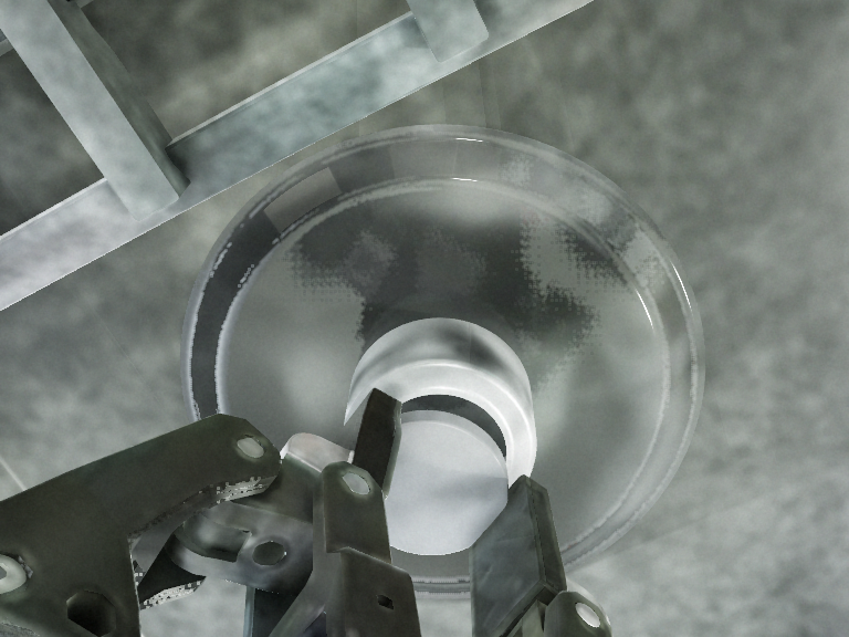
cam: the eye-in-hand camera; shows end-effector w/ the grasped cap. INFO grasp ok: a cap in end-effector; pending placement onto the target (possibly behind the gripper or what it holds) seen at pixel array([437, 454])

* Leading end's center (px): (429, 476)
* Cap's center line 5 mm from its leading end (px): (428, 489)
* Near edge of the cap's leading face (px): (432, 408)
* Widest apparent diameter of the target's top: 145 px
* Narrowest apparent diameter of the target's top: 124 px
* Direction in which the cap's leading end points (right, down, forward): [0.06, -0.40, 0.92]
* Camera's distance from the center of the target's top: 19.8 cm
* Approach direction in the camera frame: [0.04, -0.38, 0.93]
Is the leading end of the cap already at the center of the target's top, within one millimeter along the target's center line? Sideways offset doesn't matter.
No
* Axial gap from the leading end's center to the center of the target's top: 5 mm
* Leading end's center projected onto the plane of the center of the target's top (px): (430, 464)
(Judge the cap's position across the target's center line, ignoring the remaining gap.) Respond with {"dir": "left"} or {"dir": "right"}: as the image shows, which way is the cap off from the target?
{"dir": "left"}
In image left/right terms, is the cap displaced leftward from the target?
Yes
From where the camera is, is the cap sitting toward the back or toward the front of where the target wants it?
back
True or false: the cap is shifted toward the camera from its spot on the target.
False
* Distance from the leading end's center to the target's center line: 3 mm
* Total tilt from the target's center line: 2°
